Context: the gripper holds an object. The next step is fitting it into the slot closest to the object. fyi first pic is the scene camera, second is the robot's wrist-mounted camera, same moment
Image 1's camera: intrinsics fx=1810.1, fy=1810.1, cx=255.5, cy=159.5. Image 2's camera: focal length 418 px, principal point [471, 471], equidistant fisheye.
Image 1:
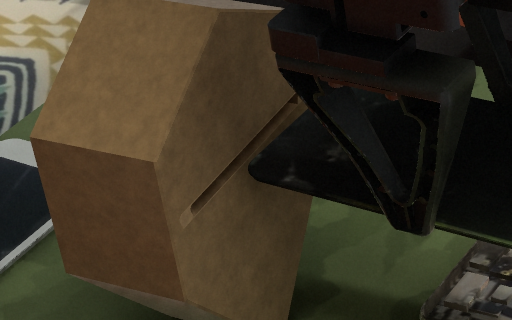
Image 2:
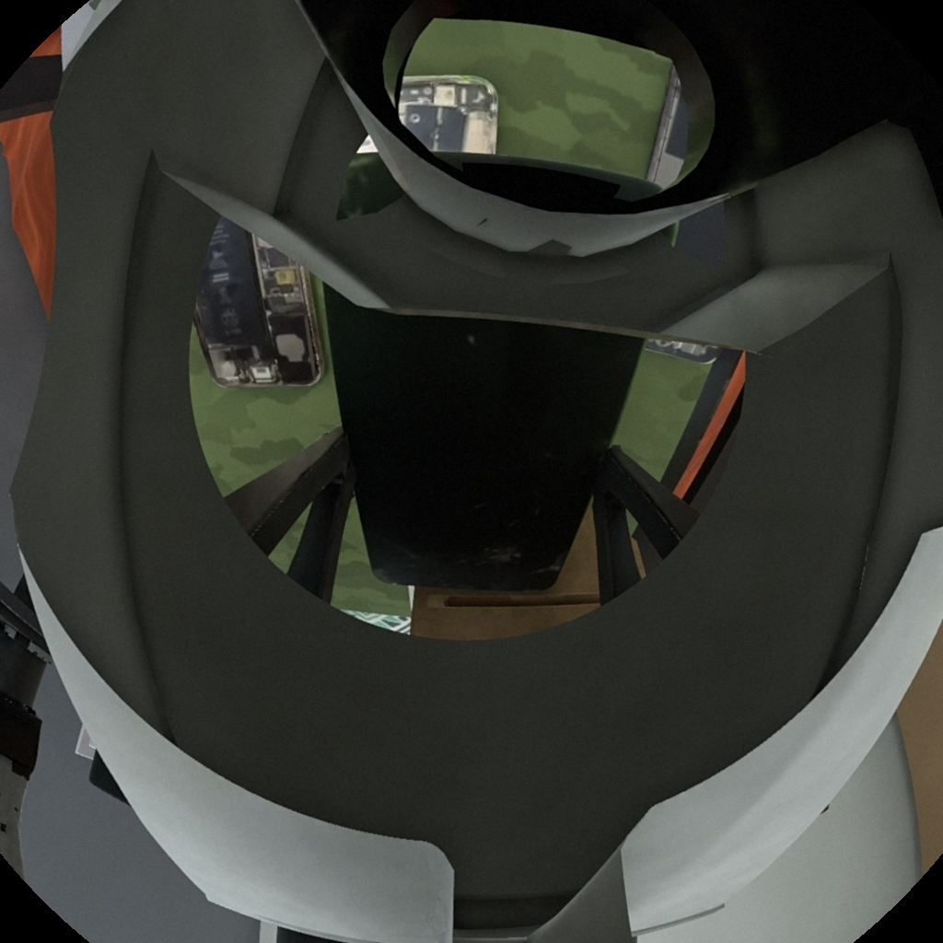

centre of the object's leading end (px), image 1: [296, 121]
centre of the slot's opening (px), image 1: [246, 152]
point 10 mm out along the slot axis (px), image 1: [270, 157]
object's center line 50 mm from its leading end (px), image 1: [412, 149]
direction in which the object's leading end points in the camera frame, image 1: [-0.81, -0.21, 0.55]
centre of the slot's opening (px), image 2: [536, 601]
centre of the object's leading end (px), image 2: [463, 587]
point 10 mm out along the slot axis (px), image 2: [538, 589]
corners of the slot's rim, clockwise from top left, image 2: [444, 596], [622, 591], [624, 601], [444, 606]
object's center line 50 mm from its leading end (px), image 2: [471, 509]
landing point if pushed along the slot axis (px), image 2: [463, 590]
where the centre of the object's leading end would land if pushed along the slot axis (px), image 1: [289, 120]
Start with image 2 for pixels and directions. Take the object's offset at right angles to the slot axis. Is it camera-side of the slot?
No.
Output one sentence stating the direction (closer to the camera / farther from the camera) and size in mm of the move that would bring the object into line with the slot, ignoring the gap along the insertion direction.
Move it 2.6 mm closer to the camera.
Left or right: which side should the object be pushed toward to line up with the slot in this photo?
right
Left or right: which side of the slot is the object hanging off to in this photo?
left
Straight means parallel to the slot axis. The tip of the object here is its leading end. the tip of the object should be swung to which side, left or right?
right
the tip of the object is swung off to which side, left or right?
left
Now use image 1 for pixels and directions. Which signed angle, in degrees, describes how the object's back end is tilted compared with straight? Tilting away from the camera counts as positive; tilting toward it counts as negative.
-4°
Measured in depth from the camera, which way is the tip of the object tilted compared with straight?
Away from the camera
